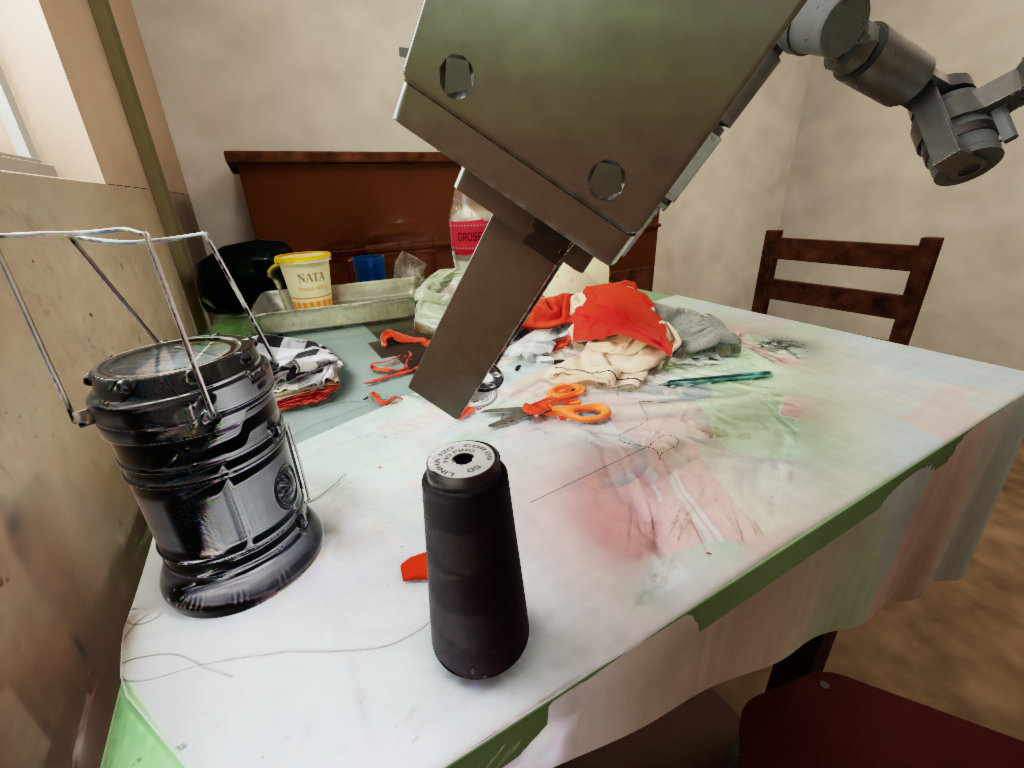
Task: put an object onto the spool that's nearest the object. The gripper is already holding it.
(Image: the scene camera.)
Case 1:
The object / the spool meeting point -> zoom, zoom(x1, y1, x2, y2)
zoom(390, 320, 570, 500)
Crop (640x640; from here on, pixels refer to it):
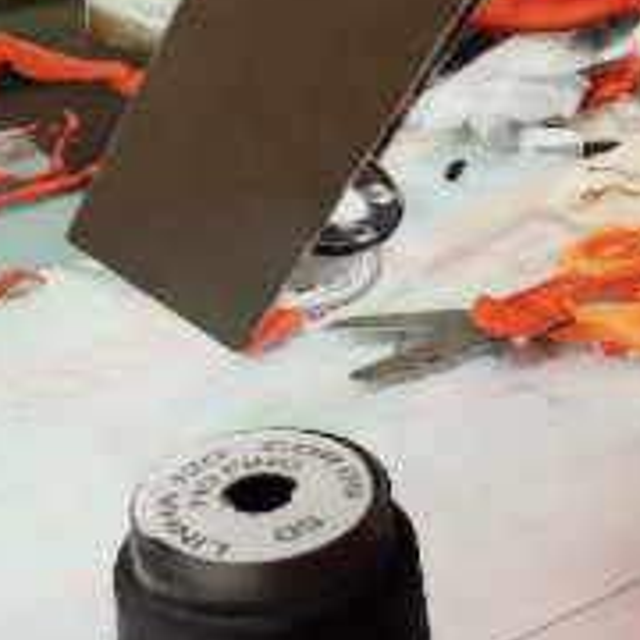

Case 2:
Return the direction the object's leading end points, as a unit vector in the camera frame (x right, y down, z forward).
[-0.26, 0.78, 0.57]

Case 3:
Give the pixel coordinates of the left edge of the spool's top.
[127, 508]

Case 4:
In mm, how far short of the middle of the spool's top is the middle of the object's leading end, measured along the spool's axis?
30 mm

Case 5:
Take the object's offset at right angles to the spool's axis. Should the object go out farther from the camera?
No

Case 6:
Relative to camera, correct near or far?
Near

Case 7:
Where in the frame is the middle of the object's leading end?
[293, 252]

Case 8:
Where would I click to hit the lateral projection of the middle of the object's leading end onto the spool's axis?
[240, 274]

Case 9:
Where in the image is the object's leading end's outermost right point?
[380, 263]

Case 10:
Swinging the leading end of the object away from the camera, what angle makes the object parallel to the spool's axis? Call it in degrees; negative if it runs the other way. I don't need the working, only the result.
-15

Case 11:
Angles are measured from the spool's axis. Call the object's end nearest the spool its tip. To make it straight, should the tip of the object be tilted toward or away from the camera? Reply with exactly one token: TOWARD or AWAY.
TOWARD

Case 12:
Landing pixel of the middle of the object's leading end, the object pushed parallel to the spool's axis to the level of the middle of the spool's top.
[309, 468]

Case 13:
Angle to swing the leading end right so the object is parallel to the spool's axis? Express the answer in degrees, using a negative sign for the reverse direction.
15

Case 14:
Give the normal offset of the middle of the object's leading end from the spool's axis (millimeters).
8 mm
